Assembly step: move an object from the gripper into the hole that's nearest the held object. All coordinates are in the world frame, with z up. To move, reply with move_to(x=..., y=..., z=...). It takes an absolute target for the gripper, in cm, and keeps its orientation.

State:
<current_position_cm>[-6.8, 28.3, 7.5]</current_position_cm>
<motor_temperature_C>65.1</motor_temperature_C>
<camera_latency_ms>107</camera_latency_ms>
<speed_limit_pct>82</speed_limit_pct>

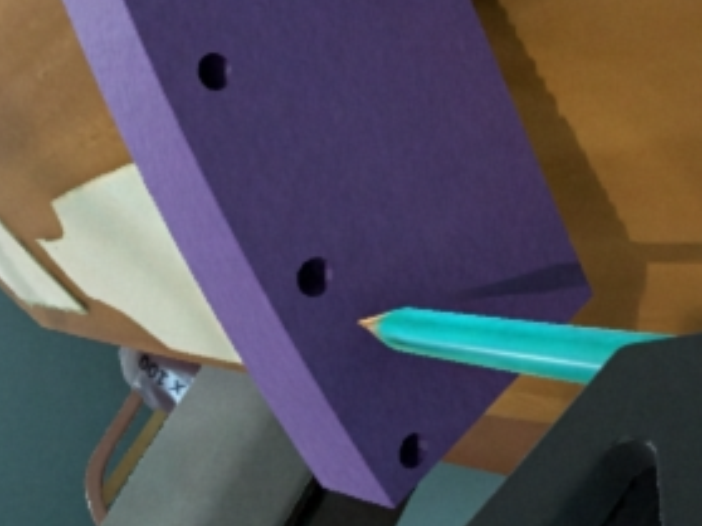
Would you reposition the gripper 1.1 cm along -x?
move_to(x=-7.9, y=28.3, z=7.5)

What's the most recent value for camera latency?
107 ms
